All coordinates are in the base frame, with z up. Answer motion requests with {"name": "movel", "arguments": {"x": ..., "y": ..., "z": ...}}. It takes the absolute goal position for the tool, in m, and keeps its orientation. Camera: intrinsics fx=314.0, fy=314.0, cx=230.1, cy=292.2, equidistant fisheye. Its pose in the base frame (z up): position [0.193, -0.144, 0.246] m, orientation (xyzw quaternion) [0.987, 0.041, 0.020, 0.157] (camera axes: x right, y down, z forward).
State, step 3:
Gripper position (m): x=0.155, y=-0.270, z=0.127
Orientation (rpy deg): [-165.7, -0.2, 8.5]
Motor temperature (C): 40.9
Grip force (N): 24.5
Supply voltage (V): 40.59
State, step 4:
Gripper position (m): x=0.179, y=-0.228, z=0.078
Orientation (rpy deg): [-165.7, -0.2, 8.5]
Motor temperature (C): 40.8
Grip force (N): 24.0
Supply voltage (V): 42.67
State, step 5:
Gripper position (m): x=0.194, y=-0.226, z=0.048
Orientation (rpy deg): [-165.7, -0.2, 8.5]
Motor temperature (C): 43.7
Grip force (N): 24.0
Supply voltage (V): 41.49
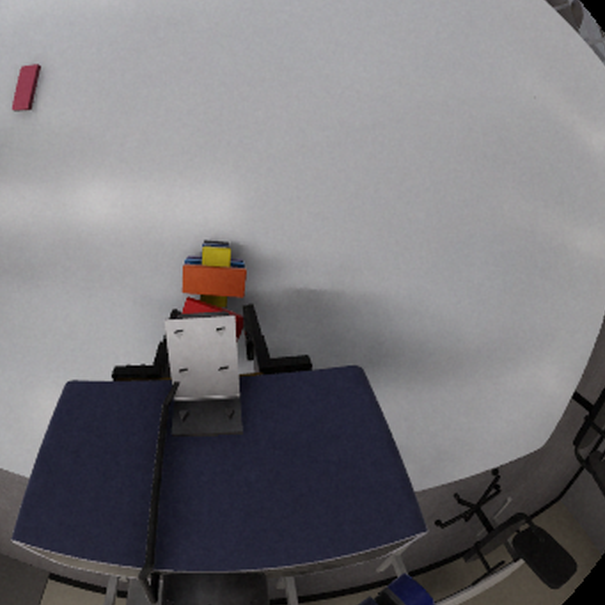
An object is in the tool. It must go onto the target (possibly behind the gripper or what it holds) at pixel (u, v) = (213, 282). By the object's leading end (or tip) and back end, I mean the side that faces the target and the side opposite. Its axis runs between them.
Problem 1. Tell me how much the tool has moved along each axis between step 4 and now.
x=0.015, y=0.002, z=-0.030
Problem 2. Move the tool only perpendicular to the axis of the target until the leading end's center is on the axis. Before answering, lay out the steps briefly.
Now at x=0.194, y=-0.226, z=0.048
Move by x=-0.001, y=0.026, z=0.000
x: 0.194 - 0.001 = 0.193
y: -0.226 + 0.026 = -0.200
z: 0.048 + 0.000 = 0.048
Final answer: {"name": "movel", "arguments": {"x": 0.193, "y": -0.200, "z": 0.048}}
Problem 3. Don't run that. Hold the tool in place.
{"name": "movel", "arguments": {"x": 0.194, "y": -0.226, "z": 0.048}}
